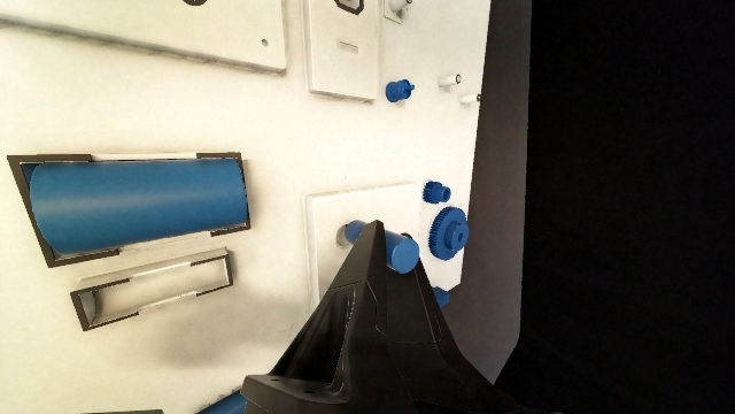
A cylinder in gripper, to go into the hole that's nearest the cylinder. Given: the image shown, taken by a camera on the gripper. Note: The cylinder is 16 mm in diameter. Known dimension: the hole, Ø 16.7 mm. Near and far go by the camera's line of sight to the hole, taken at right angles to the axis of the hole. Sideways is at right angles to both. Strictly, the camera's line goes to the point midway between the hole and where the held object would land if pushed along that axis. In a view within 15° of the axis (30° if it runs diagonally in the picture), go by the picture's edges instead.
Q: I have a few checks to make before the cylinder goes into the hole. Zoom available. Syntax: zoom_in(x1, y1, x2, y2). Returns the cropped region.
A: zoom_in(290, 160, 470, 340)
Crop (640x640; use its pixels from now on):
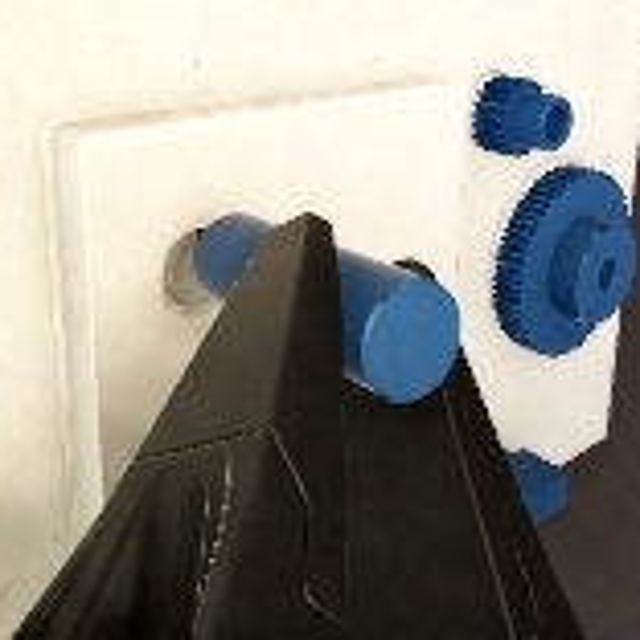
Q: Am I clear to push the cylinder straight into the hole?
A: Not yet. Tilt the cylinder's back end 9° to the far side, pivoting on its leading end. Move the cylinder 4.8 mm toward the bottom of the picture and 11.2 mm to the far side. Then push it straight in.
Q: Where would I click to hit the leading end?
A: [233, 256]
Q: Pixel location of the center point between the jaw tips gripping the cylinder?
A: [336, 245]
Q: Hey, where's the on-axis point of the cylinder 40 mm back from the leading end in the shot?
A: [371, 321]
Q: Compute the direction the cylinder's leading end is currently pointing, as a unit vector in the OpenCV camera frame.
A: [-0.50, -0.12, 0.85]
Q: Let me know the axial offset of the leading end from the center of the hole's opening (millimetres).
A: 21.4 mm
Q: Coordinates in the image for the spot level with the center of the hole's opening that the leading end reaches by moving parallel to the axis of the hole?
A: [170, 226]
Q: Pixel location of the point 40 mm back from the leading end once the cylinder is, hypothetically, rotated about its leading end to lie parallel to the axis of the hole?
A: [400, 336]
